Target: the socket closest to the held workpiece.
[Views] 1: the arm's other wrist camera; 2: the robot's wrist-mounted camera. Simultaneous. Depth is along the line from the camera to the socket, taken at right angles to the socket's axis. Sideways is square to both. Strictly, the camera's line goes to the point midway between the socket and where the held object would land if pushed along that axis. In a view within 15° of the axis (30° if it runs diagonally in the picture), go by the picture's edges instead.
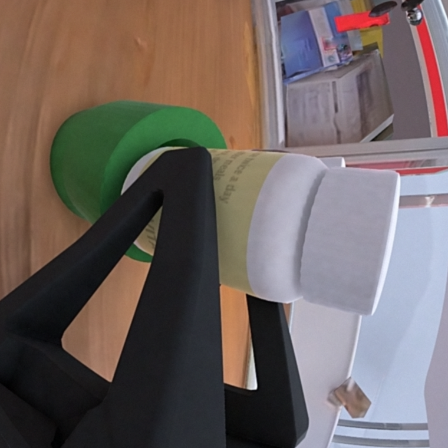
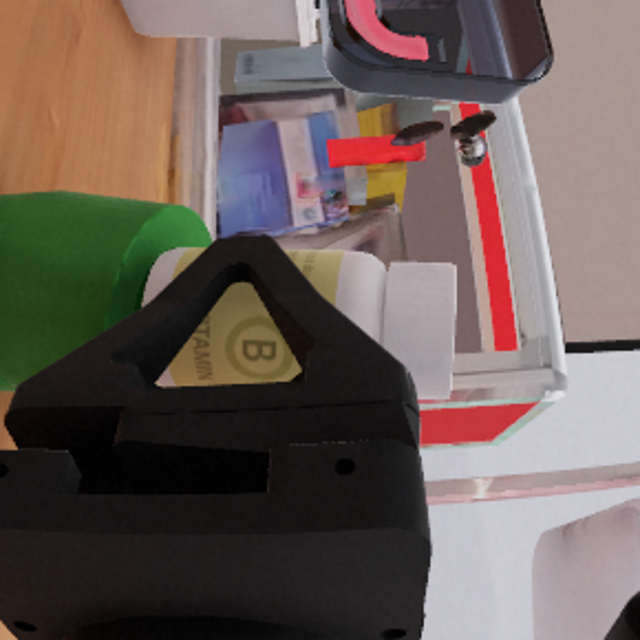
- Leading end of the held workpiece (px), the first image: [160, 199]
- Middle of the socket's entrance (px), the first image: [175, 189]
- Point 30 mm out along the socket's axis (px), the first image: [235, 216]
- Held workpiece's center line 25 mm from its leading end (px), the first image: [216, 213]
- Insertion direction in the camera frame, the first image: [-0.68, -0.20, 0.70]
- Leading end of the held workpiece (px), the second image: [164, 318]
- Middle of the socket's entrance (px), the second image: [168, 317]
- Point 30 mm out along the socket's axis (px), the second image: [267, 338]
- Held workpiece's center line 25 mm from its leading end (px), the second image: [255, 323]
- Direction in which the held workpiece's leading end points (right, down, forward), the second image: [-0.94, -0.02, 0.33]
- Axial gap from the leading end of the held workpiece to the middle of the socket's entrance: 4.1 mm
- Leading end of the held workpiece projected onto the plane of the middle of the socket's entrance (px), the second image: [150, 315]
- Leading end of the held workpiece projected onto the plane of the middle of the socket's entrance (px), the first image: [153, 196]
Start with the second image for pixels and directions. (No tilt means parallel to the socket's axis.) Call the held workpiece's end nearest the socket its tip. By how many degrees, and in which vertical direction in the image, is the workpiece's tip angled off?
8.0° down
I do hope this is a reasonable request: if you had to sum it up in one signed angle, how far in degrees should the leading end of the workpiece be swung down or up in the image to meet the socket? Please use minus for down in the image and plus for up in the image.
+8.0°
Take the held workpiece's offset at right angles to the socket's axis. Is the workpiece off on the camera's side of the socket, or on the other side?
the camera's side
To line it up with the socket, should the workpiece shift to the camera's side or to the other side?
the other side
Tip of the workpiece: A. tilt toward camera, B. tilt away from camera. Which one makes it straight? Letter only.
B
